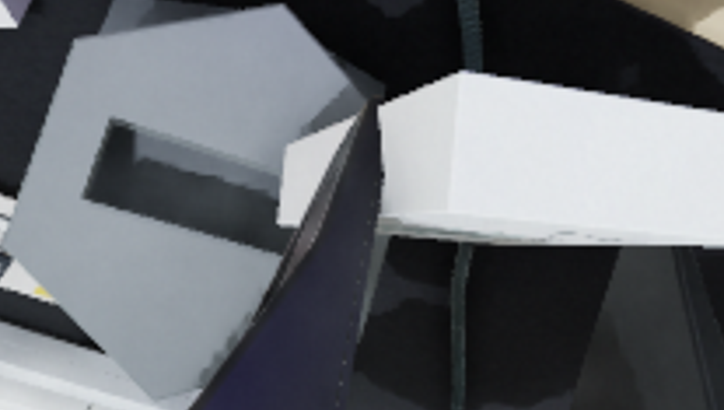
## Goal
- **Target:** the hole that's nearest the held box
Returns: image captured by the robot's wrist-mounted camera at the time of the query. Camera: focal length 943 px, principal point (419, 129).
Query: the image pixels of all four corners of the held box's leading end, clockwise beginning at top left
(285, 144), (509, 172), (504, 246), (277, 224)
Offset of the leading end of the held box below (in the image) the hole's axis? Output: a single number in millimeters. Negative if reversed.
0.3
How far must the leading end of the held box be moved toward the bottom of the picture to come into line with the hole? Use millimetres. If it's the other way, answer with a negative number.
-0.3
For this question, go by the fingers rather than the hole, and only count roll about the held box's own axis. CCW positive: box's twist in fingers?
+12°
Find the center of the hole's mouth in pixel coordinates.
(221, 195)
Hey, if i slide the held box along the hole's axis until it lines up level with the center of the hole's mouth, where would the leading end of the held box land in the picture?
(393, 197)
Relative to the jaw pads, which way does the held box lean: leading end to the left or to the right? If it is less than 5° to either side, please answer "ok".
ok
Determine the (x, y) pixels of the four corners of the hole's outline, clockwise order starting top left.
(109, 115), (351, 192), (327, 270), (81, 198)
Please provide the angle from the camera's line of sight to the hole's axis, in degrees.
5°
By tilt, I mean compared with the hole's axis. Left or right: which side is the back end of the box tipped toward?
Right
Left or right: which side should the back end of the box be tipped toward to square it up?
Left
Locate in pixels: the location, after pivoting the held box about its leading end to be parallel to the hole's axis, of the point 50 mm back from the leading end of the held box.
(484, 192)
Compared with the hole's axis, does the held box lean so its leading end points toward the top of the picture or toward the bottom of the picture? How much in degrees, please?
Down, 2°
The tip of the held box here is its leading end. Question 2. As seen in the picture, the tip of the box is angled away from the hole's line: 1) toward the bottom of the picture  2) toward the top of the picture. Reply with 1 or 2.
1
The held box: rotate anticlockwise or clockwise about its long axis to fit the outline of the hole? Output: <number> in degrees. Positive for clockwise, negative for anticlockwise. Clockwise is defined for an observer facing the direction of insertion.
11
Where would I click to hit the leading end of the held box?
(399, 197)
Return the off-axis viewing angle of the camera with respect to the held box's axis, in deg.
20°
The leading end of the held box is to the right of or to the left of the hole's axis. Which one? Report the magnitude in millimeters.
Right, 35.0 mm
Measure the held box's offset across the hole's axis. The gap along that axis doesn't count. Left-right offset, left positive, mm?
-35.0 mm
